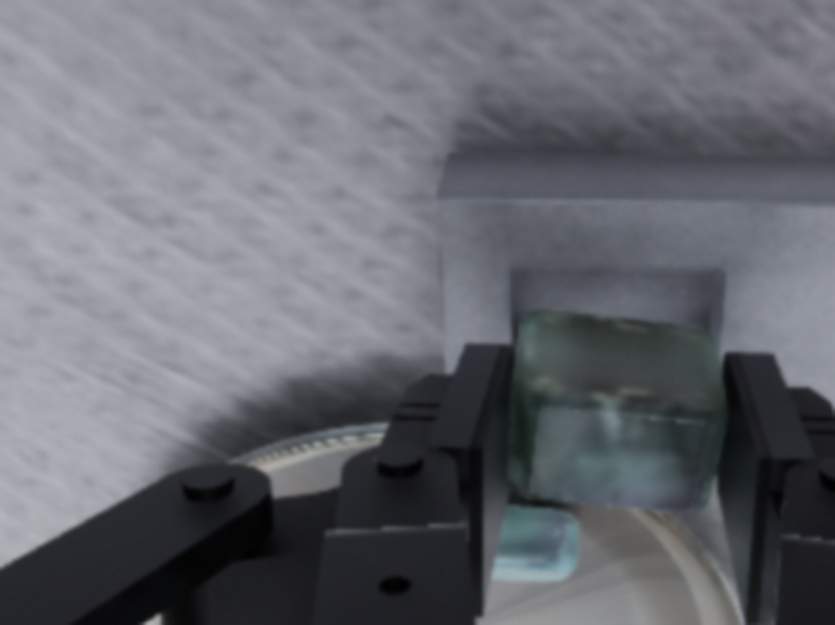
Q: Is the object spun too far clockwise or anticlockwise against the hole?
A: clockwise
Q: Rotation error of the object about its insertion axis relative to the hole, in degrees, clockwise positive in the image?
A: +6.7
